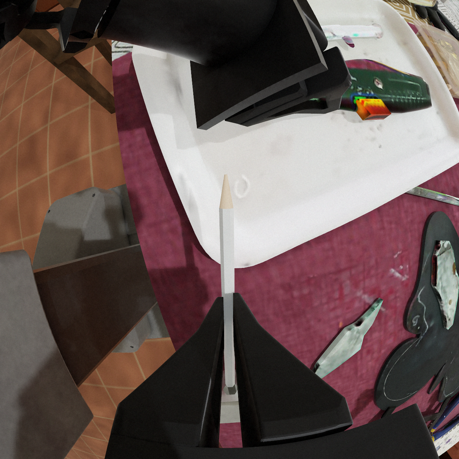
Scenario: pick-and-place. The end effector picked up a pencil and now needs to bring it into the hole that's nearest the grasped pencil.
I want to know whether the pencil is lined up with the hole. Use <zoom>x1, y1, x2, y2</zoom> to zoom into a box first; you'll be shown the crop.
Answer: <zoom>190, 340, 290, 440</zoom>
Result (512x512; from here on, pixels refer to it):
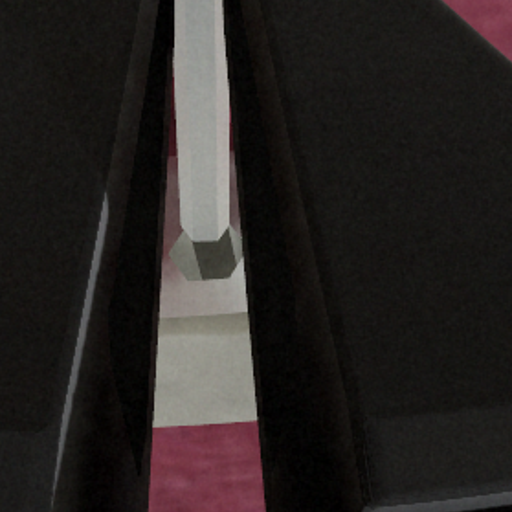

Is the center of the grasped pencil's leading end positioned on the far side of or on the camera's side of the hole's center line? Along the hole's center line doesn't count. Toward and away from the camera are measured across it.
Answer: far side

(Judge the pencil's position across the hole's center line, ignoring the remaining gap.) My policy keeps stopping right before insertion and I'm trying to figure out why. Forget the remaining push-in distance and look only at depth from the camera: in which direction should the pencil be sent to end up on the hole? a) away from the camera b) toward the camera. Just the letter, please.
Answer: b

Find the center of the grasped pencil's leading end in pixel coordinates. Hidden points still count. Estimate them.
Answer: (205,225)

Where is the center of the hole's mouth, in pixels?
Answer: (208,250)

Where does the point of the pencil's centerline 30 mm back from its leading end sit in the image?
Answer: (201,75)

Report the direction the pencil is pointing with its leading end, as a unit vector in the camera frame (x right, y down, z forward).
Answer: [0.02, 0.97, 0.26]

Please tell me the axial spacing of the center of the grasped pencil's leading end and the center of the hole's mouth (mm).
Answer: 2 mm

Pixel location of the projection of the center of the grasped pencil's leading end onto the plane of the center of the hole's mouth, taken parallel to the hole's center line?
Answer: (206,232)

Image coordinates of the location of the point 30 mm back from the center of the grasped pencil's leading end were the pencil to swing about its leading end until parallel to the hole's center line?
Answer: (170,79)
